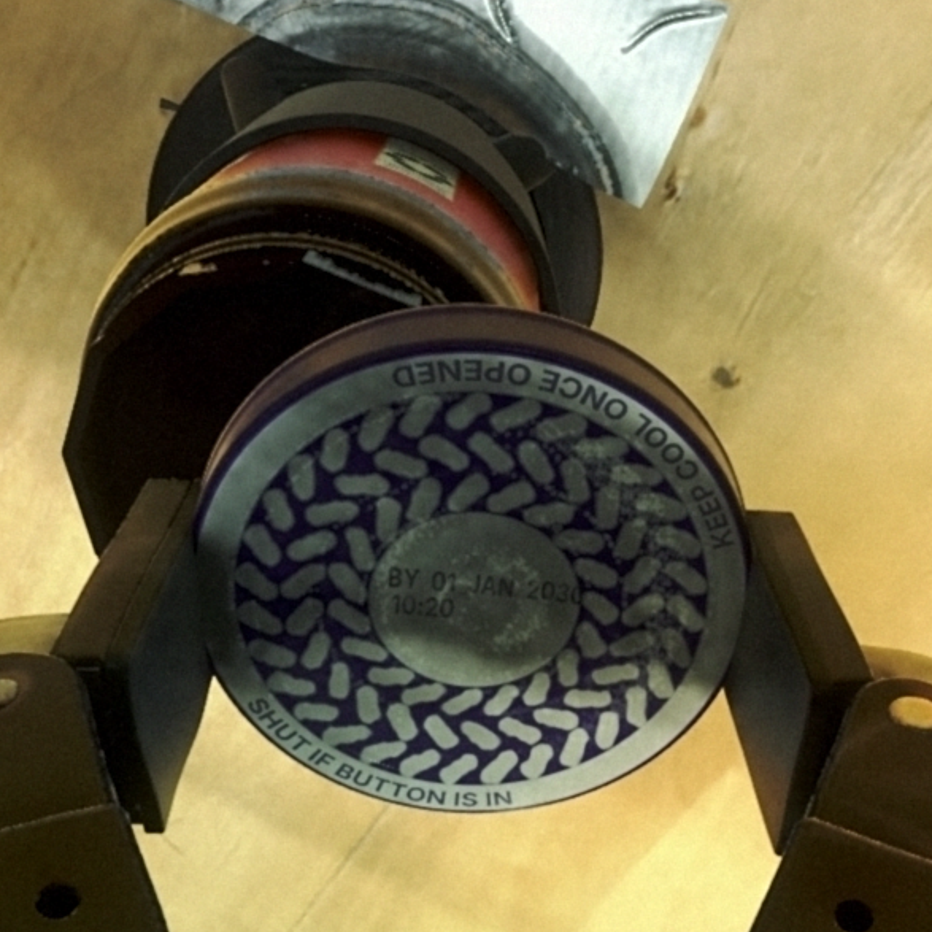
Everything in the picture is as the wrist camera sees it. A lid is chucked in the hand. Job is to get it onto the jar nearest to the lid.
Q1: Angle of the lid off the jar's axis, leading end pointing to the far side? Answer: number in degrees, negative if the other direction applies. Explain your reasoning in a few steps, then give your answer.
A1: If it were straight, the lid would be seen about 28° from end-on
It's seen about 32° from end-on
Its back end leans 32 - 28 = 4° to the far side, so its leading end points to the near side
So: -4
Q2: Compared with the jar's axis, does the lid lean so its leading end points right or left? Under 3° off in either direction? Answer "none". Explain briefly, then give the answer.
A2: Leading end at (476, 565)
10 mm back along its center line: (474, 612)
If it were straight, that would be at (474, 606)
The difference has a component of 1.5 px right
At about 8.8 px/mm, that's 1.5 / 8.8 = 0.2 mm
Its back end leans asin(0.2 / 10) = 1° that way, so its leading end points left
So: none
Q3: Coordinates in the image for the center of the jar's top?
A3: (290, 481)
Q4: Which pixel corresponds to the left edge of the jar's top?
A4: (62, 429)
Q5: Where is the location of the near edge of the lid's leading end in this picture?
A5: (548, 311)
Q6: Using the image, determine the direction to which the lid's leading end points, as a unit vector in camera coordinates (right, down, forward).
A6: [-0.05, -0.53, 0.84]
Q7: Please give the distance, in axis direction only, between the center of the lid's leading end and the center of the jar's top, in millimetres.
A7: 20.8
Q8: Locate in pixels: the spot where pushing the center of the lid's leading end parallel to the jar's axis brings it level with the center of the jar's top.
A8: (479, 495)
